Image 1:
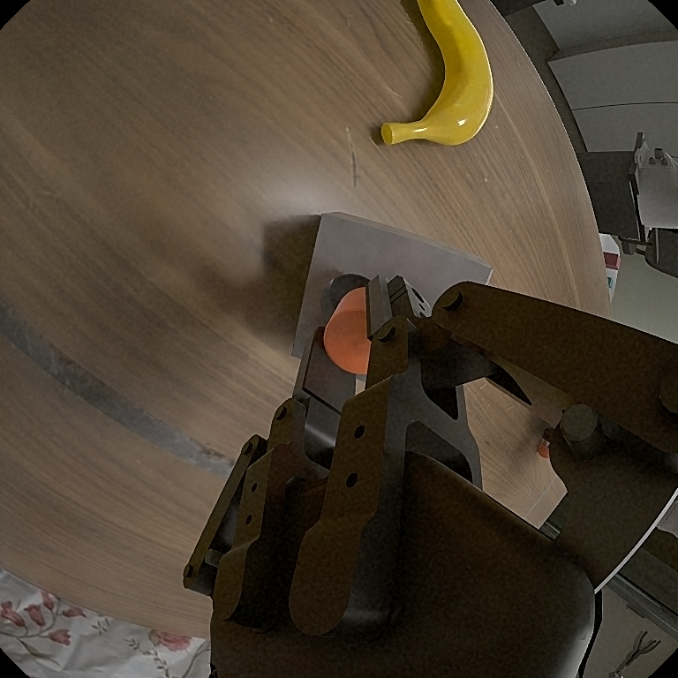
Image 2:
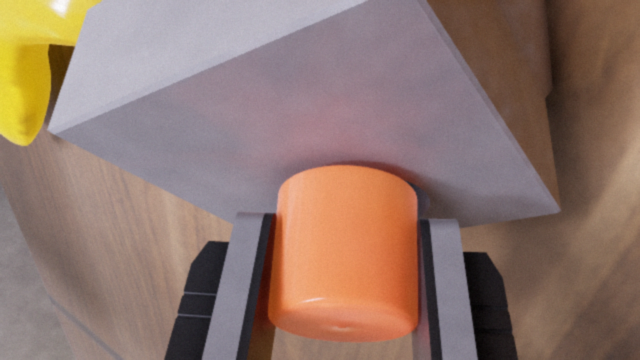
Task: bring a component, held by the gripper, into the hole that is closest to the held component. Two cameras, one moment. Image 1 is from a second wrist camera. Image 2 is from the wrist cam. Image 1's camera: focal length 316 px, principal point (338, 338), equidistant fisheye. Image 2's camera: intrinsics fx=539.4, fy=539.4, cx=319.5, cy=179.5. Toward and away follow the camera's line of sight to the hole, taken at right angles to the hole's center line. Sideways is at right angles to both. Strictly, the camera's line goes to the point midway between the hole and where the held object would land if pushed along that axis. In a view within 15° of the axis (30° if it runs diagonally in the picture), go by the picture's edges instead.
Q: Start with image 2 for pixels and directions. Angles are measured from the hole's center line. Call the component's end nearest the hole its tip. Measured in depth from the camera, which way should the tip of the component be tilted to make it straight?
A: Toward the camera

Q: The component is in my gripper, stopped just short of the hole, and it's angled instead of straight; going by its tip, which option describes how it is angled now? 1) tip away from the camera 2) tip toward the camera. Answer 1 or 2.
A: 1

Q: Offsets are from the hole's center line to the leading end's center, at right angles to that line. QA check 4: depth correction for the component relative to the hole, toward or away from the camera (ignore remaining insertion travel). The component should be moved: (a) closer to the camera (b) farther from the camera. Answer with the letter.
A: b

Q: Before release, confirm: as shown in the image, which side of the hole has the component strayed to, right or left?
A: Left

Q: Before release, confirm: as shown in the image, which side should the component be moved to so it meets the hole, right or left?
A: Right
